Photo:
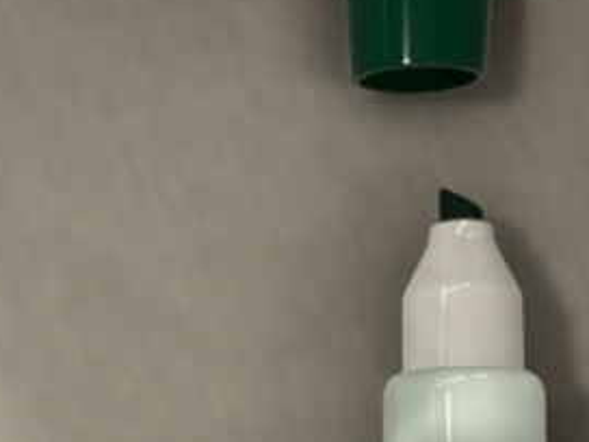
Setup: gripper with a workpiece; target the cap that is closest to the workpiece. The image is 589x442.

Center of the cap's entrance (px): (418, 79)
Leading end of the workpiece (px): (452, 187)
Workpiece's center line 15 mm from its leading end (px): (453, 318)
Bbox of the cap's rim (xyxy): [359, 66, 477, 92]
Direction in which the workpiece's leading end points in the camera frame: [0.01, -0.99, 0.13]
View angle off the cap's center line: 78 deg
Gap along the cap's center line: 13 mm
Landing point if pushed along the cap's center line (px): (451, 69)
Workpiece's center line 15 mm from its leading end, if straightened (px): (452, 321)
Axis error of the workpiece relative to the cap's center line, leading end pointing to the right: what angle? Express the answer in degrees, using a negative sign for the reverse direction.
0
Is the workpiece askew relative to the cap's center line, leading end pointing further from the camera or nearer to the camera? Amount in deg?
8 deg further
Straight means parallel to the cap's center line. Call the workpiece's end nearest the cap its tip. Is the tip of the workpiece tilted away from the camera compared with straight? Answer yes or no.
yes
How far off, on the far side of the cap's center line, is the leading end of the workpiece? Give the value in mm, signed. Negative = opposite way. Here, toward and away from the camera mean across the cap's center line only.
-5
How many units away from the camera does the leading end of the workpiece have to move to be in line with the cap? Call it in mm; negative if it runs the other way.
5
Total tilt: 8 deg
